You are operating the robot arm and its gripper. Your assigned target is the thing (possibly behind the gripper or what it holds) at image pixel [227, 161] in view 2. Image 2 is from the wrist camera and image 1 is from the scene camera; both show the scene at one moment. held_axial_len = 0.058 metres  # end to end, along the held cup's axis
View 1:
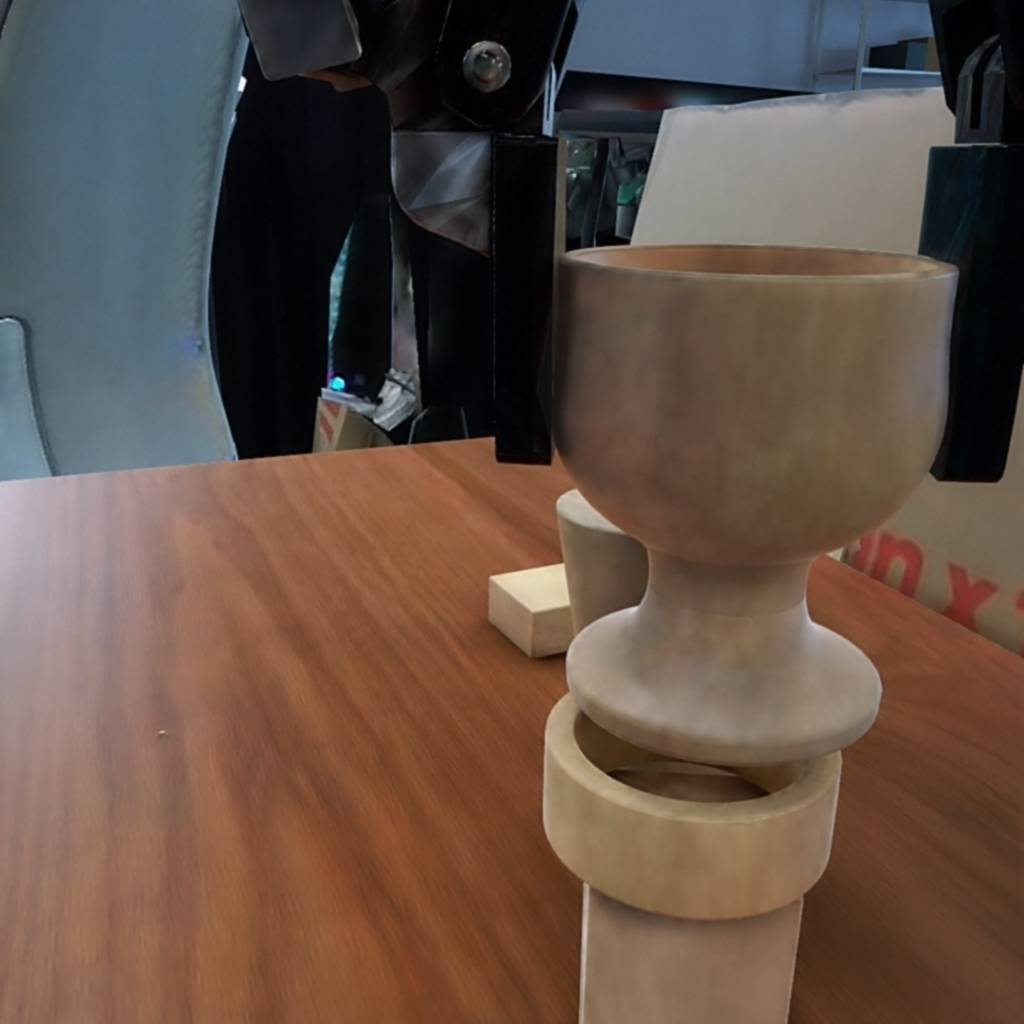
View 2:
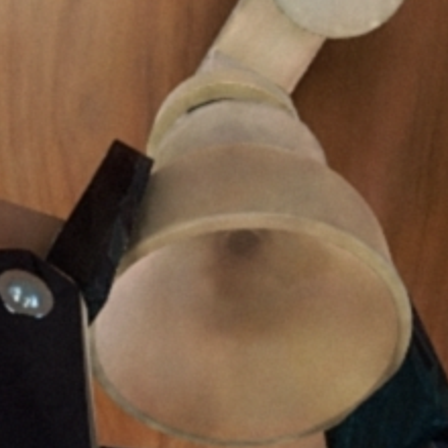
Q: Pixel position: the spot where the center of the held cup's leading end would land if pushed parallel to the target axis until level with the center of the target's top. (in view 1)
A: (714, 735)

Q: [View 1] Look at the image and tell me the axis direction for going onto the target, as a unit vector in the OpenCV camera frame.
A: [-0.01, 0.95, 0.32]

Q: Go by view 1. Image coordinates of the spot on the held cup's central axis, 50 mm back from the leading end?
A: (745, 320)

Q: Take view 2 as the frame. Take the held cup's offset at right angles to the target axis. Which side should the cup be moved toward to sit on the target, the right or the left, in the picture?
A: left

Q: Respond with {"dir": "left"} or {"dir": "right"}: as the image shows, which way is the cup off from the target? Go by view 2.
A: {"dir": "right"}

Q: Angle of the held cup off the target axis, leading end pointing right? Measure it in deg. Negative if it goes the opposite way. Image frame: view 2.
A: 0

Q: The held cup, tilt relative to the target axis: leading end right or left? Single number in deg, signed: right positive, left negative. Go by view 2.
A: 0

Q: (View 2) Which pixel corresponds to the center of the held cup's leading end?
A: (238, 181)

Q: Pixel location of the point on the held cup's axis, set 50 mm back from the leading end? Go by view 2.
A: (245, 322)

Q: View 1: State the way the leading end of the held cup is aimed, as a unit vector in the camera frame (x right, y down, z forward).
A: [-0.01, 0.95, 0.31]

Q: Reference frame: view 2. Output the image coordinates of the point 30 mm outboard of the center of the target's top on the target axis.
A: (227, 224)

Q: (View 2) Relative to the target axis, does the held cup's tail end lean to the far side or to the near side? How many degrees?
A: Near side, 1°

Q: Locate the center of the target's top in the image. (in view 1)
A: (690, 733)

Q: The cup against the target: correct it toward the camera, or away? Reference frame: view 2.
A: toward the camera

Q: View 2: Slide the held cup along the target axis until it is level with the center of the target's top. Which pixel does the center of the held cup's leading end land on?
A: (238, 168)

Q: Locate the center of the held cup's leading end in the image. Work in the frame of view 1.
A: (718, 688)
